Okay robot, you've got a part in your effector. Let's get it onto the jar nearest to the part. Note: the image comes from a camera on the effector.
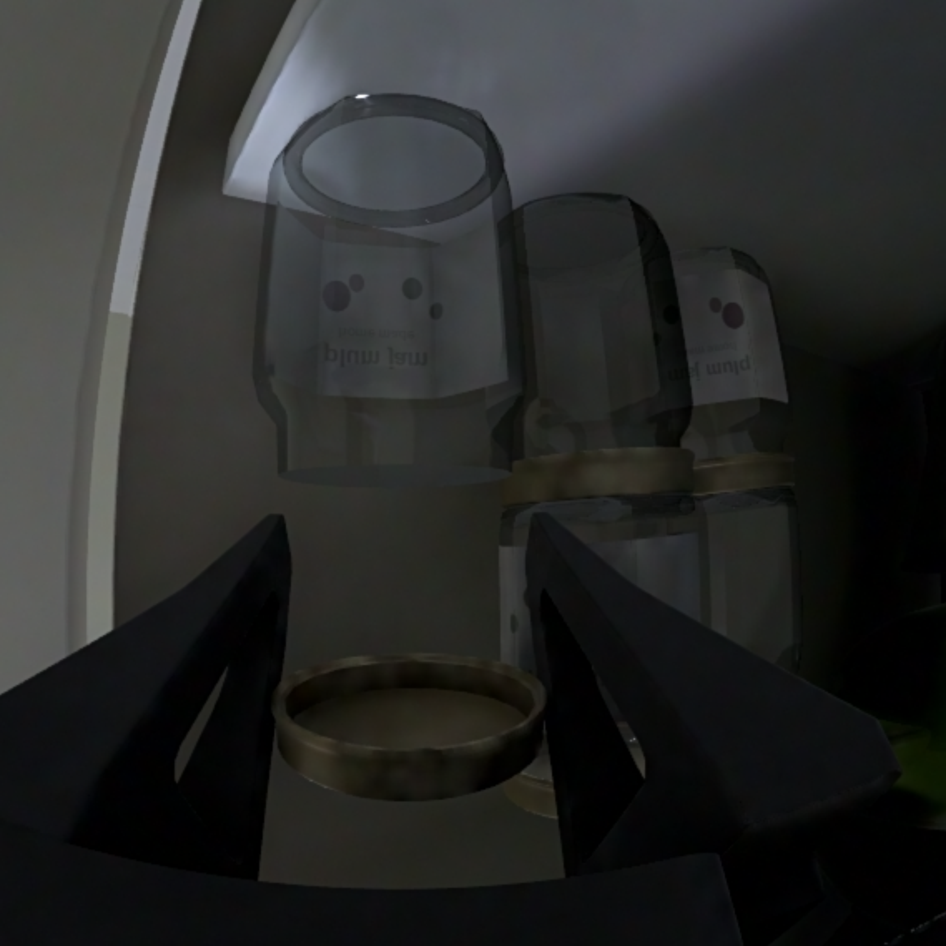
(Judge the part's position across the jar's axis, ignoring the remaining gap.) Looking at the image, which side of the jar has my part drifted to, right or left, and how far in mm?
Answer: Right, 2 mm
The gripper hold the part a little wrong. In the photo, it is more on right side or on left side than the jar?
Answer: Right side
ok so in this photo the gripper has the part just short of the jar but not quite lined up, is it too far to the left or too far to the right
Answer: too far to the right
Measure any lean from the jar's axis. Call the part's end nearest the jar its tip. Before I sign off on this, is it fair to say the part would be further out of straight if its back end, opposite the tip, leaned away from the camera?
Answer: Yes
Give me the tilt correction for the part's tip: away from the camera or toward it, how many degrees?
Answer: Away from the camera, 7°
